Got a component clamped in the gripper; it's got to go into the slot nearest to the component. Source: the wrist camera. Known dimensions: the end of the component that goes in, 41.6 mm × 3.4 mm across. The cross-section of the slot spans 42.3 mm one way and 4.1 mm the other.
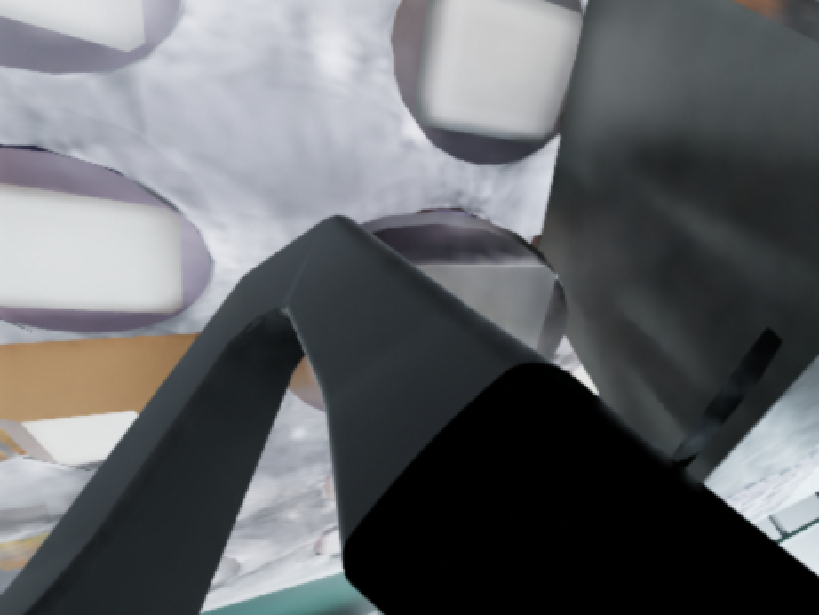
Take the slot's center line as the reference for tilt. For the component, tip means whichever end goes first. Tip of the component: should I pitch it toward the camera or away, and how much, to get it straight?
Away, 3°
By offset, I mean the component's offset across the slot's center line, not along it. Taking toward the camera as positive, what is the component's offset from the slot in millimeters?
-2.7 mm
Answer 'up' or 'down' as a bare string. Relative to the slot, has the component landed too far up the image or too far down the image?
up
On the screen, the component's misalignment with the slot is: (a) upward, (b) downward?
(a) upward
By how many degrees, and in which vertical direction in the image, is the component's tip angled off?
4° down
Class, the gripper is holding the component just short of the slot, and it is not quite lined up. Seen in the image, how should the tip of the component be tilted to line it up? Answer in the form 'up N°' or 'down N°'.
up 4°
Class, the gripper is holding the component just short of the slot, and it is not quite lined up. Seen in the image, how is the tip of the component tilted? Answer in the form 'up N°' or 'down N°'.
down 4°
